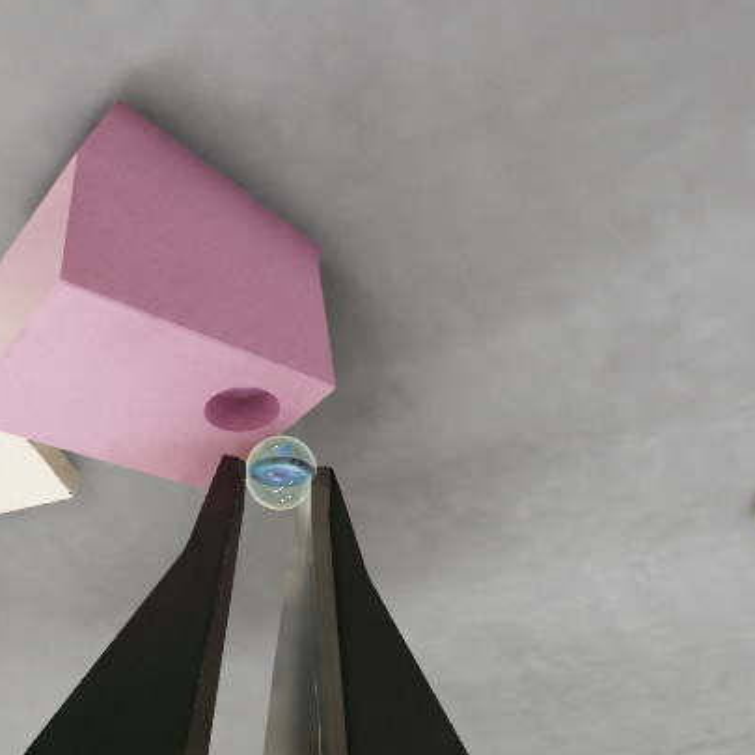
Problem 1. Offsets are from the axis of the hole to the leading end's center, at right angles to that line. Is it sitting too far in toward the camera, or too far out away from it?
Too far out away from it

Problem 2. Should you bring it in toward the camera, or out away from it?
In toward the camera

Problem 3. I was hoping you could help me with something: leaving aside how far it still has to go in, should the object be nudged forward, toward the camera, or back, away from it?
forward

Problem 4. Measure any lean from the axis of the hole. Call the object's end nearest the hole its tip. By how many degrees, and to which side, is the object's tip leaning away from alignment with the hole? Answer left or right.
6 degrees, right

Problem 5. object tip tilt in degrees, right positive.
6

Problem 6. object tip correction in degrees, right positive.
-6

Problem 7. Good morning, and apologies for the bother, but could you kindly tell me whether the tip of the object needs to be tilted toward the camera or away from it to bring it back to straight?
Away

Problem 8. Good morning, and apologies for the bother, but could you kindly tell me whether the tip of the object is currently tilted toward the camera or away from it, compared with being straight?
Toward

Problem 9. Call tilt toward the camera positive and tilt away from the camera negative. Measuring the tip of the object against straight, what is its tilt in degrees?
+4°

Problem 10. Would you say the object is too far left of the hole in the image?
No

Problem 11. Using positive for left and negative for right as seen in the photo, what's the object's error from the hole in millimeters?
-7 mm
